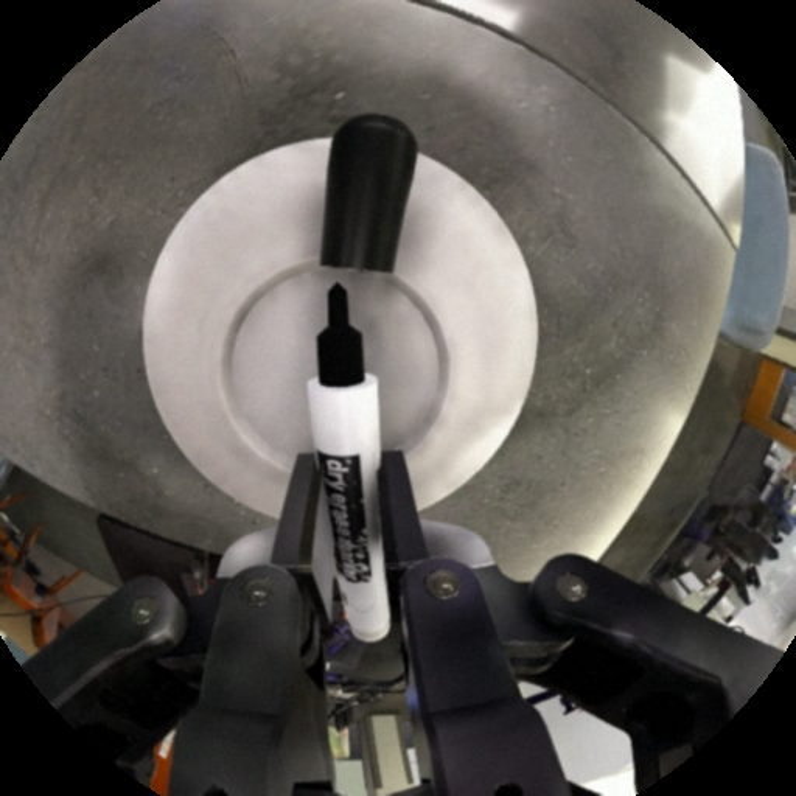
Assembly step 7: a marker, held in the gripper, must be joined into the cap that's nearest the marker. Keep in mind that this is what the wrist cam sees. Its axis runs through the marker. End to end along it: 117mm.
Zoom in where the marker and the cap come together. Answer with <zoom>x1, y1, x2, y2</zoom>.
<zoom>240, 230, 440, 430</zoom>
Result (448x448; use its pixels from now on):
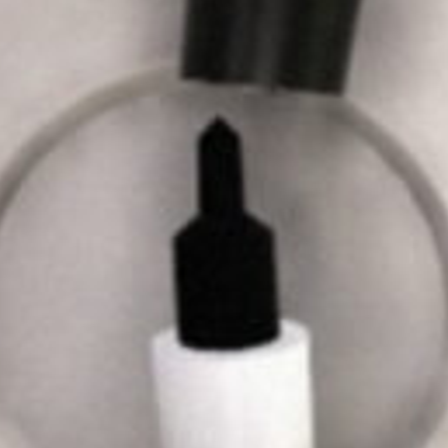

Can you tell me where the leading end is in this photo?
(218,115)

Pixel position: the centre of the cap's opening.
(261,87)

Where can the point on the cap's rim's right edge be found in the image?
(315,93)

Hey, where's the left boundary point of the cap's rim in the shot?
(207,82)

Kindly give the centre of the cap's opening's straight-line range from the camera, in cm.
7.1 cm

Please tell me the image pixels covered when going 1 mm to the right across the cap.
10.3

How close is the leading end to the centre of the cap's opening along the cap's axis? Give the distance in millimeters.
3.0 mm

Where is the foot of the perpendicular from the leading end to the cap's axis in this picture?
(258,116)

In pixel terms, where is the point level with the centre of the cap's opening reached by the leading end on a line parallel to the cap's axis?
(221,83)

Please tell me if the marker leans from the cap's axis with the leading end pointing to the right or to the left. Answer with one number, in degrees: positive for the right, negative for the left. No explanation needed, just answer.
-8.2

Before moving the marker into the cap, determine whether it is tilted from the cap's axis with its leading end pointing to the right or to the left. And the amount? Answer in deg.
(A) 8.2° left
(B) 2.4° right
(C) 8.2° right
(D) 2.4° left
A

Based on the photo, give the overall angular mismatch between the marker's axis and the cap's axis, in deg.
9.0
